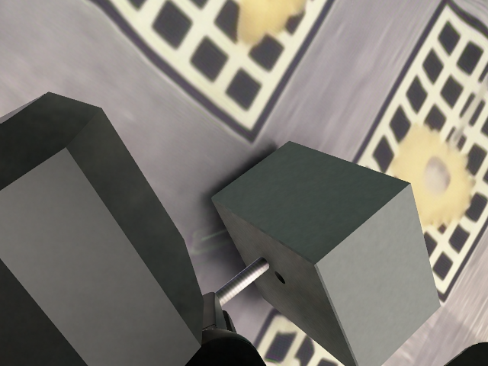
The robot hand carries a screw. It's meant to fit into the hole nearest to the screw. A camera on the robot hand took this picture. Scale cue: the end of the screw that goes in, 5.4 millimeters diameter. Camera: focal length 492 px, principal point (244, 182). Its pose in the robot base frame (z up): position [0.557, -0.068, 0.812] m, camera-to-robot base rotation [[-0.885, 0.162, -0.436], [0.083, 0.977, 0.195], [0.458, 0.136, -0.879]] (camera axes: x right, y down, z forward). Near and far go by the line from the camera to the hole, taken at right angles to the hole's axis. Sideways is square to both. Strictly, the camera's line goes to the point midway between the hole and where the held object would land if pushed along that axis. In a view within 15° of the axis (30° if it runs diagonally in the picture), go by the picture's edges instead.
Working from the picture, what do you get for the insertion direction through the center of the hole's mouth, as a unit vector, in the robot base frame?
[-0.90, -0.43, 0.00]
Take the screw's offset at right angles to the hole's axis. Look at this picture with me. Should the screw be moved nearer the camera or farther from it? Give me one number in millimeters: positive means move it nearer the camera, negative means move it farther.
-4.1 mm
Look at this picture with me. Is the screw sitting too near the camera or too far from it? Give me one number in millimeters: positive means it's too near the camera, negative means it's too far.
+4.1 mm
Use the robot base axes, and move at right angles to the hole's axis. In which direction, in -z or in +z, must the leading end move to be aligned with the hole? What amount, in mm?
0.9 mm +z
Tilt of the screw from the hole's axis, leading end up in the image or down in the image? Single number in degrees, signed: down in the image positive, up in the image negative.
1
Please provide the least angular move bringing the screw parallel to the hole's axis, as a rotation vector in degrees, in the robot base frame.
[0, -1, 0]
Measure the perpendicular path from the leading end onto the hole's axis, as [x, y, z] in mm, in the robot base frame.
[-3.8, 8.2, 0.9]
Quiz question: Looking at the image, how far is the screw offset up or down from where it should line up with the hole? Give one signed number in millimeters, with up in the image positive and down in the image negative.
+8.1 mm
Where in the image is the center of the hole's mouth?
(279, 277)
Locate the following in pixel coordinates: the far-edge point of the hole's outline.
(278, 278)
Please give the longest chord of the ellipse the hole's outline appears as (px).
16
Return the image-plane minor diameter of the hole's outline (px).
4
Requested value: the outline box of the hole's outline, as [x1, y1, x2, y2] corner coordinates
[274, 271, 285, 283]
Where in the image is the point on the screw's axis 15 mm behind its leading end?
(235, 285)
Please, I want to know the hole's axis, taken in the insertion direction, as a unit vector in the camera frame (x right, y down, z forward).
[0.77, -0.56, 0.31]
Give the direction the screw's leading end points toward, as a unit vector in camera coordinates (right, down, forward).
[0.77, -0.56, 0.30]
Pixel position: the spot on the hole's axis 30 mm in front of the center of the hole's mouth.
(219, 328)
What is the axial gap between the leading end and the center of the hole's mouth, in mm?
1.4
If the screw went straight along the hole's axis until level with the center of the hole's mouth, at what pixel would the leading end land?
(268, 259)
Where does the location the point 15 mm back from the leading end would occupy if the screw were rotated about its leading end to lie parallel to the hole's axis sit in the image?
(235, 286)
